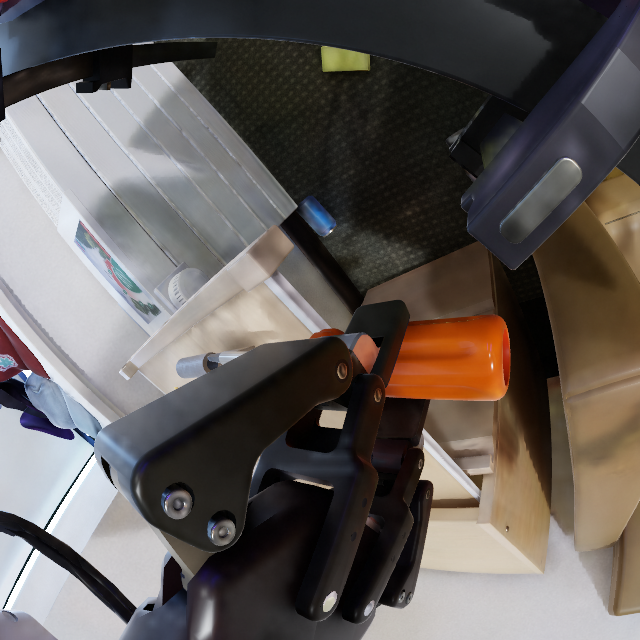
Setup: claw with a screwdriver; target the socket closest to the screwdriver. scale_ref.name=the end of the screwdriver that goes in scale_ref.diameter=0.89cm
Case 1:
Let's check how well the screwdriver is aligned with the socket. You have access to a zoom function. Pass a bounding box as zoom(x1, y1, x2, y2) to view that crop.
zoom(160, 290, 260, 390)
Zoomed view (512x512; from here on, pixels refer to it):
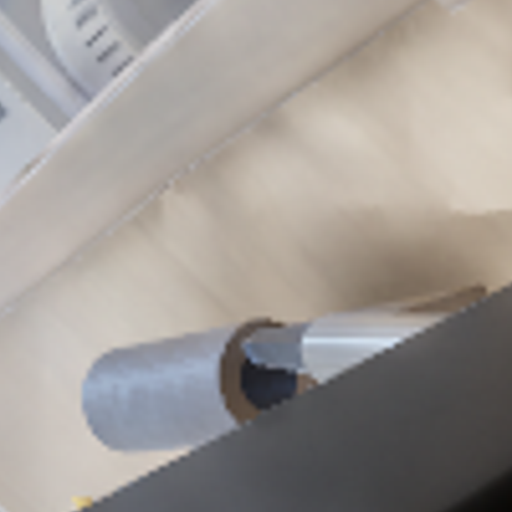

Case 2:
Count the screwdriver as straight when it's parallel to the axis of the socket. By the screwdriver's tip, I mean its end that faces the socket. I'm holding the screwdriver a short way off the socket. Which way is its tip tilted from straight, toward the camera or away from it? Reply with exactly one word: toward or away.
away

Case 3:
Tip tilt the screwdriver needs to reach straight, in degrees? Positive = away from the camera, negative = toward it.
-3°

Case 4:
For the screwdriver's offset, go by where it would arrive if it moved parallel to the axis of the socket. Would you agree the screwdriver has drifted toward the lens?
Yes

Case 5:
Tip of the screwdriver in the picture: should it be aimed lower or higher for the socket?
lower

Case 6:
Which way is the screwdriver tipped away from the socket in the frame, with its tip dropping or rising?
rising

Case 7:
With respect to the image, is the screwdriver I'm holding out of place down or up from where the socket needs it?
up
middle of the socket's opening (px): (269, 379)
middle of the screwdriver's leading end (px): (247, 346)
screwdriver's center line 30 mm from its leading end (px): (365, 350)
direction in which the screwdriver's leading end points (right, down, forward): [-0.76, 0.07, 0.64]
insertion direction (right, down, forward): [-0.78, 0.18, 0.60]
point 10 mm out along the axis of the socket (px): (307, 373)
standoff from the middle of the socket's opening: 1.8 mm
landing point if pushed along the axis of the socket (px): (241, 347)
